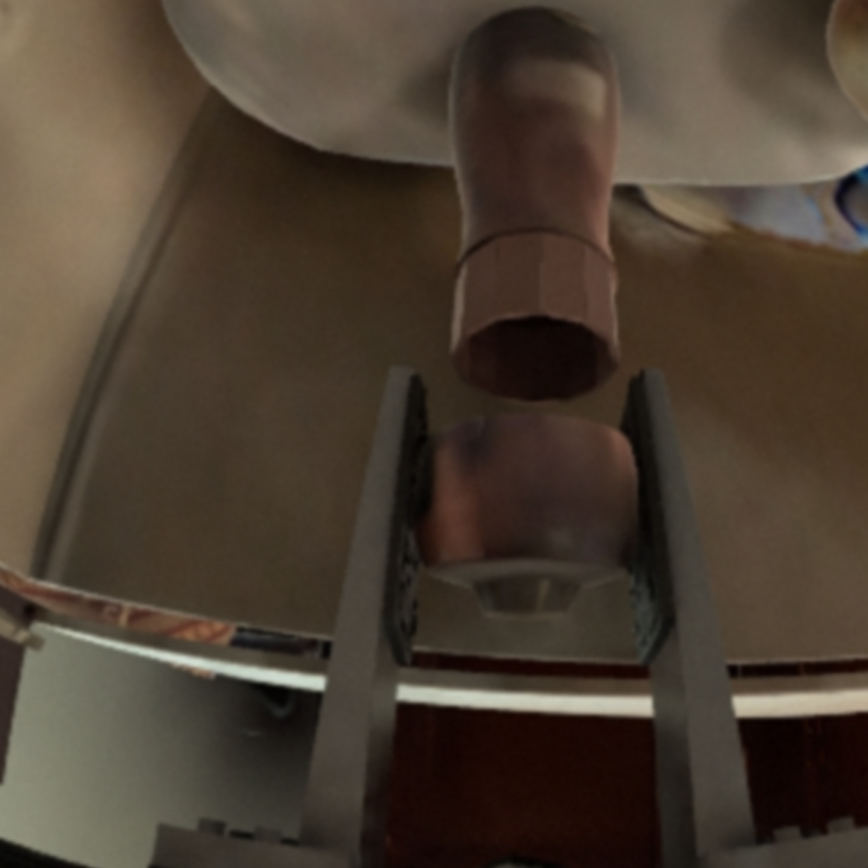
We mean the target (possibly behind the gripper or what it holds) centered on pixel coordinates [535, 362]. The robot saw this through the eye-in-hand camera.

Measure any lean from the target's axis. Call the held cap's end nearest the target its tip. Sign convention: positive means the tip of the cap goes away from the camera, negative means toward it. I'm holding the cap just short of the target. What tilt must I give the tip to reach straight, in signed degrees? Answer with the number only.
8

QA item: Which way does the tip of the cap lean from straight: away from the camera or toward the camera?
The tip leans 8° toward the camera.

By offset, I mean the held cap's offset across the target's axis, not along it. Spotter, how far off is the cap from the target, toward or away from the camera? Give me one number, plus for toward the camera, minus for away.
+1.9 mm

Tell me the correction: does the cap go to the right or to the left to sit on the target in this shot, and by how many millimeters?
To the right, 1.6 millimeters
